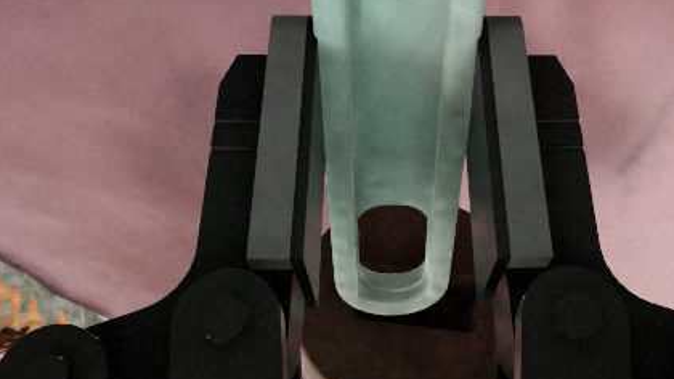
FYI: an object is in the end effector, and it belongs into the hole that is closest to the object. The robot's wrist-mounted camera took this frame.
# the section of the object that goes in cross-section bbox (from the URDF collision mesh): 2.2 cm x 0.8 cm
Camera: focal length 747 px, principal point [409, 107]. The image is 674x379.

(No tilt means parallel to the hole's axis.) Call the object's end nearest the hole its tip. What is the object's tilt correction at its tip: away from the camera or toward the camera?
The tip needs 11° away from the camera.

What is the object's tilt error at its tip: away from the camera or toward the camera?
The tip is off by 11° toward the camera.

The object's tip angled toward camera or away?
toward

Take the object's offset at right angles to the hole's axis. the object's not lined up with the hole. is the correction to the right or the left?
to the right

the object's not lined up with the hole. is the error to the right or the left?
to the left

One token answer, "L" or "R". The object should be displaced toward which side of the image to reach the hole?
R

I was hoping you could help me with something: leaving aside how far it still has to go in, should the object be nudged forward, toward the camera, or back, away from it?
back

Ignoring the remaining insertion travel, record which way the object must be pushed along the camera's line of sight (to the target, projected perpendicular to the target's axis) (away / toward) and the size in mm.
Away, 2.1 mm

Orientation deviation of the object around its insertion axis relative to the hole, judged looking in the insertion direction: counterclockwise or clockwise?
counterclockwise

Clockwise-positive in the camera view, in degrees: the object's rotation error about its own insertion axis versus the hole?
-8°
